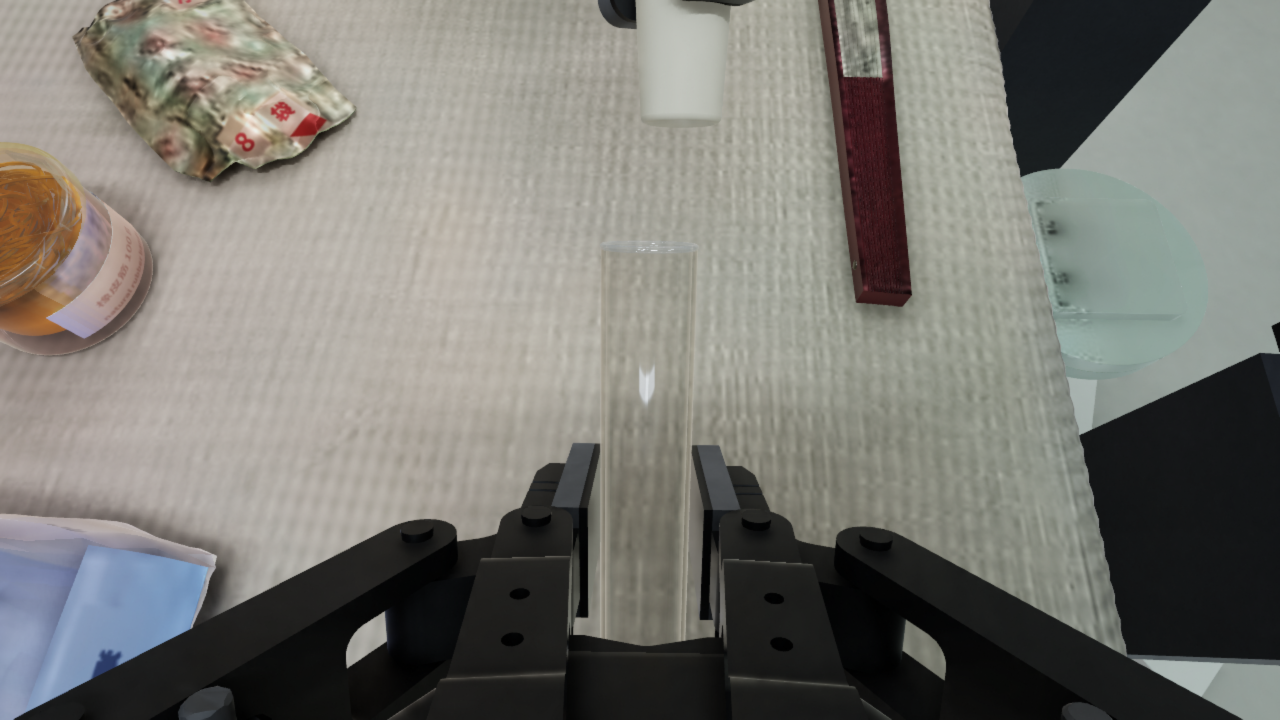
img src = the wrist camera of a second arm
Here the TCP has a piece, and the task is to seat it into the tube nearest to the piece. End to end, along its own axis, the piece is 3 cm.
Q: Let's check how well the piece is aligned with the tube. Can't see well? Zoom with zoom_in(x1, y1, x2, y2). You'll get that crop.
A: zoom_in(560, 0, 890, 330)
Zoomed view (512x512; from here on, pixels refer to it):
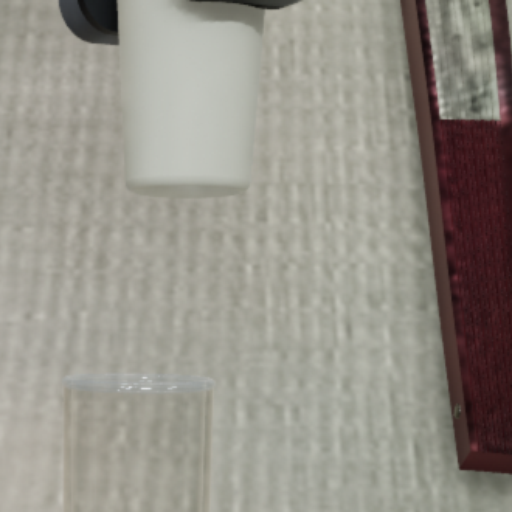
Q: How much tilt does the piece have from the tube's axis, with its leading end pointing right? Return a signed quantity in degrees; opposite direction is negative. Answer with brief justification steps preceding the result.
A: Leading end at (187, 192)
20 mm back along its center line: (190, 26)
If it were straight, that would be at (192, 26)
The difference has a component of 1.3 px left
At about 7.92 px/mm, that's 1.3 / 7.92 = 0.2 mm
Its rear end leans asin(0.2 / 20) = 1° that way, so its leading end points right
Final answer: +1
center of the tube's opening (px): (138, 377)
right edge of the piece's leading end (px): (250, 193)
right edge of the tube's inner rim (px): (205, 379)
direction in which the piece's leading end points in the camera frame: [-0.01, 0.97, 0.23]
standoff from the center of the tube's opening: 23.8 mm
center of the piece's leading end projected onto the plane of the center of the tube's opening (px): (182, 376)
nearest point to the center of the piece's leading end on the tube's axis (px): (142, 188)
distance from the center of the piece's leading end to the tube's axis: 7.3 mm
